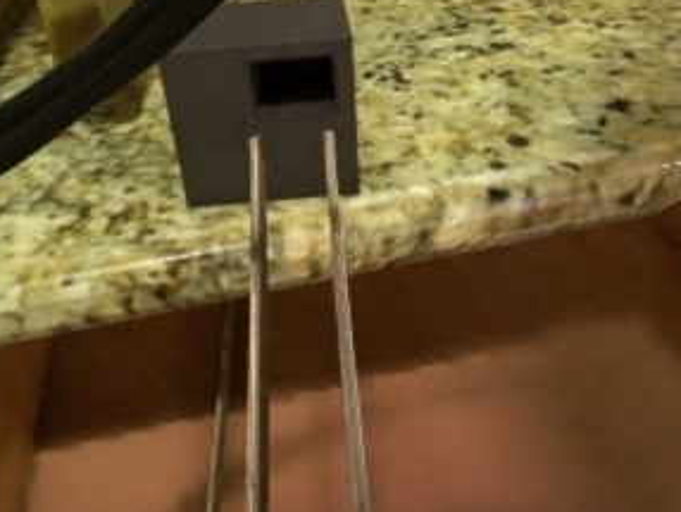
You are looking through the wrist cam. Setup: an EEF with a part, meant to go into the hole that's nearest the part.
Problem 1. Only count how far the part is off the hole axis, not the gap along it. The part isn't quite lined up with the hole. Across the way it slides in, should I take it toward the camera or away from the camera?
toward
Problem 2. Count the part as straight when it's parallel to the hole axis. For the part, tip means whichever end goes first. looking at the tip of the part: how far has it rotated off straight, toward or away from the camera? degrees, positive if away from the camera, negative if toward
-14°
